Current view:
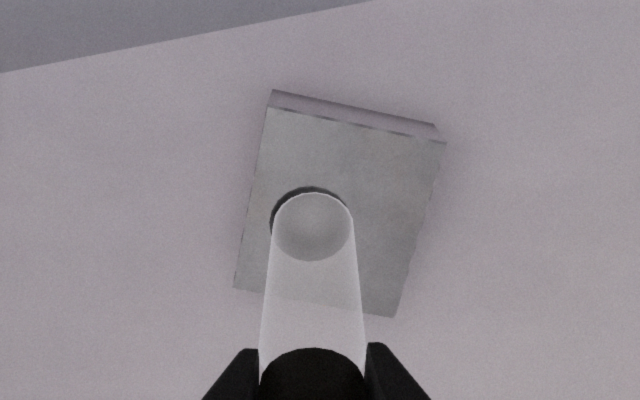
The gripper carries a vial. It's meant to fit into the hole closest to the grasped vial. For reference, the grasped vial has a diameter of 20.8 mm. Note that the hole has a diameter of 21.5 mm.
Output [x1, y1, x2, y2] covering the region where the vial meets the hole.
[160, 10, 550, 400]
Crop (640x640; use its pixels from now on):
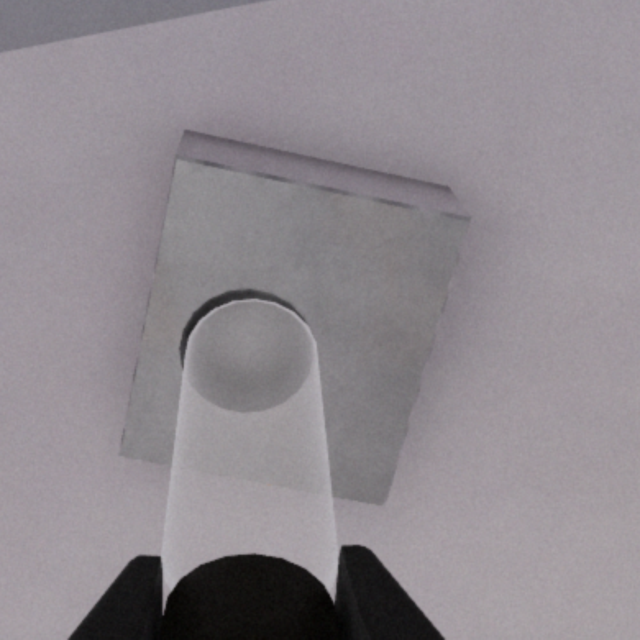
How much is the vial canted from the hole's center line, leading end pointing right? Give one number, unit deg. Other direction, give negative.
0
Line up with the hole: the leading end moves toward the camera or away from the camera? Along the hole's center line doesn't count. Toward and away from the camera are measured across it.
Away
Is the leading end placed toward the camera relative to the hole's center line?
Yes
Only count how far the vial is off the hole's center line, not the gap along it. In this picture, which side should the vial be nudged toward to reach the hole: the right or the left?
It should be nudged toward the left.
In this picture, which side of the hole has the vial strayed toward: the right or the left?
It has strayed toward the right.
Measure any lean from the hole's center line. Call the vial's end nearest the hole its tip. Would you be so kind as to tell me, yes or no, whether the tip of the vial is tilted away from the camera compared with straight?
No
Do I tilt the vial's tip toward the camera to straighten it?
No.
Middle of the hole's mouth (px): [246, 352]
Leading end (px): [251, 353]
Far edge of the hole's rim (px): [245, 413]
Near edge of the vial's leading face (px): [253, 294]
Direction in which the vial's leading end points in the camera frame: [-0.01, -0.48, 0.88]
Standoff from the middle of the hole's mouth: 1.9 mm
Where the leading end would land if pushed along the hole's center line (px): [251, 348]
